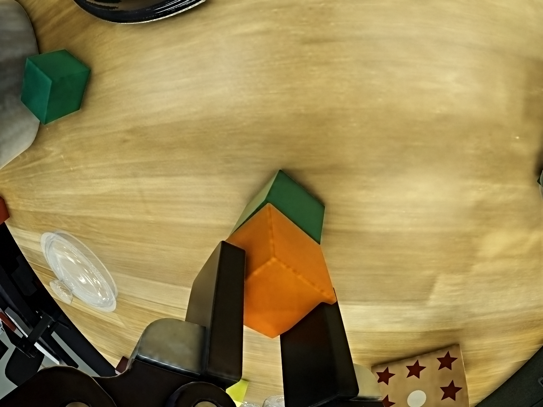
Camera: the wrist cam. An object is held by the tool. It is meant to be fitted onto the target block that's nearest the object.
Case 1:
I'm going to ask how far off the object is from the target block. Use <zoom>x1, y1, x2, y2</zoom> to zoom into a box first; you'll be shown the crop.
<zoom>160, 150, 370, 360</zoom>
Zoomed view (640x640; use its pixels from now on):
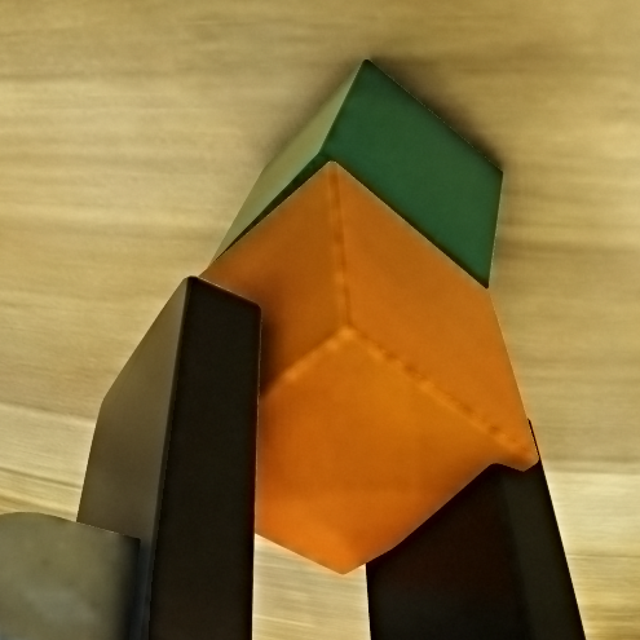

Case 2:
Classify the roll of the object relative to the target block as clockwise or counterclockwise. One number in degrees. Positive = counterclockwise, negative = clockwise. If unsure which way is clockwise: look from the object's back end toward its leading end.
-7.8

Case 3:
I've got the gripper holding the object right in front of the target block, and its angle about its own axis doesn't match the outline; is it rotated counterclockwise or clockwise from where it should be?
It's rotated 7.8° clockwise from where it should be.

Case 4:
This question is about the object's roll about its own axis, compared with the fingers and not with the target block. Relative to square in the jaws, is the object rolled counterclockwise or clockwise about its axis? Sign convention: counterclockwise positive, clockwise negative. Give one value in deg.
-12.8

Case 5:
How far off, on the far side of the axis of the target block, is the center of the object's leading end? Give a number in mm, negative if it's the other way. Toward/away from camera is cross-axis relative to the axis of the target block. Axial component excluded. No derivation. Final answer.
-2.2

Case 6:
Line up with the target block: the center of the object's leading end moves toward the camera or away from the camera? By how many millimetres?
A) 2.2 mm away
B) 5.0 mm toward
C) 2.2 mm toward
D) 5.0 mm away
A

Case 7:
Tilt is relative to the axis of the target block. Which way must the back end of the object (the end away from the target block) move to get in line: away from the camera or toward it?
Away from the camera

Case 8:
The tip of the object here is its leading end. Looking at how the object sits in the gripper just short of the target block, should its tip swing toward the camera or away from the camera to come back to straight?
Its tip should swing 5.4° toward the camera.
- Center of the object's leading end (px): [331, 296]
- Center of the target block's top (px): [340, 282]
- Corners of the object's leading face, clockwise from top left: [168, 299], [331, 155], [491, 291], [331, 407]
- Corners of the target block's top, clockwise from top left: [319, 151], [492, 288], [357, 387], [201, 274]
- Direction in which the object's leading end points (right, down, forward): [-0.06, -0.52, 0.85]
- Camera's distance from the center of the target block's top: 10.2 cm
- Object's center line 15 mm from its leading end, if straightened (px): [296, 391]
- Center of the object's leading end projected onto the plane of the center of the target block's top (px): [341, 268]
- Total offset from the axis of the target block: 2.2 mm
